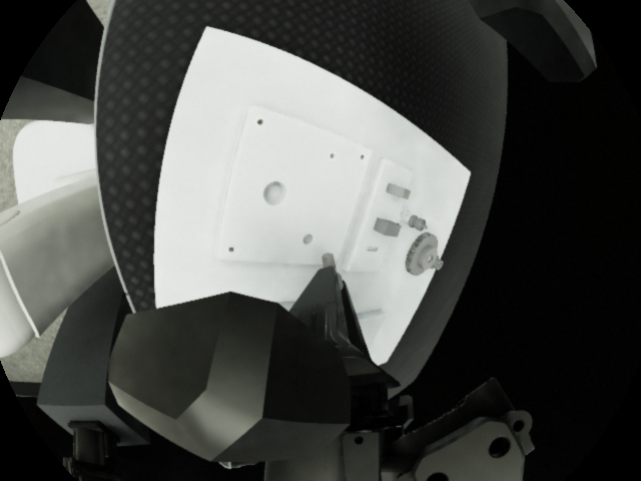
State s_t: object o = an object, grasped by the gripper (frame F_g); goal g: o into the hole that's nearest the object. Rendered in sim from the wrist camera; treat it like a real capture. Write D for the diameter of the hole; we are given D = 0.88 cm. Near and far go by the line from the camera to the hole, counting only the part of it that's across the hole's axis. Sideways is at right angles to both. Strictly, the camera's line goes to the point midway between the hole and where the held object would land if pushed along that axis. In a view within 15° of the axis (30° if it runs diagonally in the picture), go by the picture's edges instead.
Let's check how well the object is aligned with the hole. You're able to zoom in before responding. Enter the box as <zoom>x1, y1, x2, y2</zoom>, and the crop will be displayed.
<zoom>250, 190, 360, 300</zoom>
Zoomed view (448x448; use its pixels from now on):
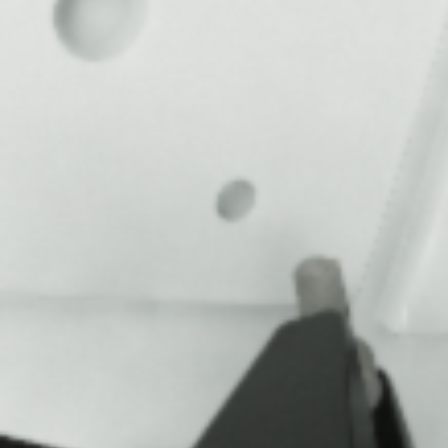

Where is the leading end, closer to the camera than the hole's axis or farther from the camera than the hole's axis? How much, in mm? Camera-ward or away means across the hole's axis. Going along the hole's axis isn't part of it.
Closer, 0.5 mm

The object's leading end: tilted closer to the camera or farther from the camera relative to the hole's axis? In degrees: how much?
Hard to tell from this view: probably between 17 degrees closer and 13 degrees farther. A closer look or another angle would help.

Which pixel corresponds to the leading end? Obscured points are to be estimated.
(317, 272)

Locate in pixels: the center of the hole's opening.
(236, 200)

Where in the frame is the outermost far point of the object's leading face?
(330, 284)

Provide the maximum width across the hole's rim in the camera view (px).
45 px

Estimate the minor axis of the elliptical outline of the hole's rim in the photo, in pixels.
36 px

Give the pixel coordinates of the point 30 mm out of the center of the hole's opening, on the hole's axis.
(316, 265)

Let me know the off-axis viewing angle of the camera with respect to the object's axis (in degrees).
46 degrees

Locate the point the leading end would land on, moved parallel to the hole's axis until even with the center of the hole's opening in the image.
(233, 202)

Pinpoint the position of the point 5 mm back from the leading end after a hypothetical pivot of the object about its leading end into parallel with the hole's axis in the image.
(332, 285)
